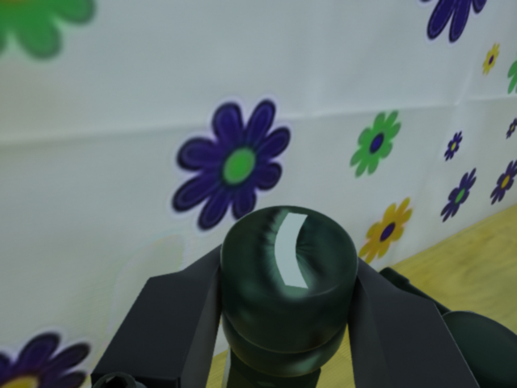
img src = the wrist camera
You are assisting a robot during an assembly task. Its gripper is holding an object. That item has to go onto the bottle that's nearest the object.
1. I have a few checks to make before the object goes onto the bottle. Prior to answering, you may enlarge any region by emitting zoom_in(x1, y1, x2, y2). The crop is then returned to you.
zoom_in(150, 148, 390, 388)
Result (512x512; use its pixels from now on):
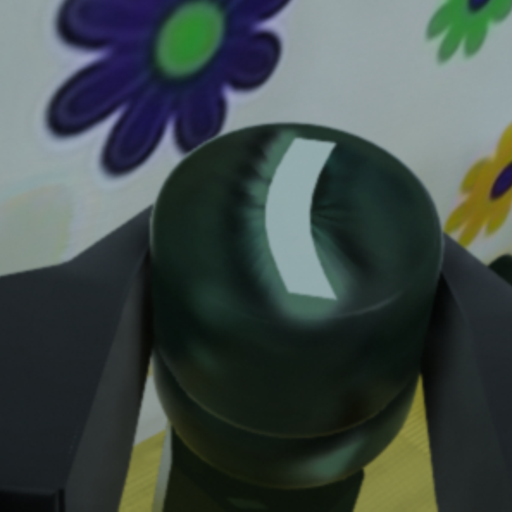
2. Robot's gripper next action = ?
Tilt the object's top 5° to the right and 13° away from the viewer, pivoting on its leading end. Then slide it straight on.
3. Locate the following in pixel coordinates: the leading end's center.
(282, 372)
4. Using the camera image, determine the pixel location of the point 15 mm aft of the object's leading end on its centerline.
(289, 294)
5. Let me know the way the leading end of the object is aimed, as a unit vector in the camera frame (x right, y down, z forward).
[-0.02, 0.78, 0.63]
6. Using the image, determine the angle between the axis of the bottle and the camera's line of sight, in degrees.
44
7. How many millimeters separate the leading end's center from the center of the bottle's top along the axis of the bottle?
11.5 mm
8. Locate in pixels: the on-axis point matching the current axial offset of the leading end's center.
(281, 370)
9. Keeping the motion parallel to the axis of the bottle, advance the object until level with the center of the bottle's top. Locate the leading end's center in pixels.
(266, 438)
